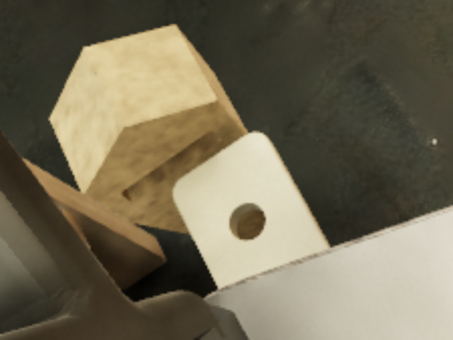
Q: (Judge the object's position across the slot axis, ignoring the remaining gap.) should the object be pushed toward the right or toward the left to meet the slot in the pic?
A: toward the left
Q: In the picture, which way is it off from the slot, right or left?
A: right
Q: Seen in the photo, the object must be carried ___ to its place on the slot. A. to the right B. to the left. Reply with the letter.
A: B
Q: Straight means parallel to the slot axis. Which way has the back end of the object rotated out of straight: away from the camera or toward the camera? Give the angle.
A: Away from the camera, 4°
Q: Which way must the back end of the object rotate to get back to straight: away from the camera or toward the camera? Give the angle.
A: Toward the camera, 4°
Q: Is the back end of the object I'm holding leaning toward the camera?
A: No.
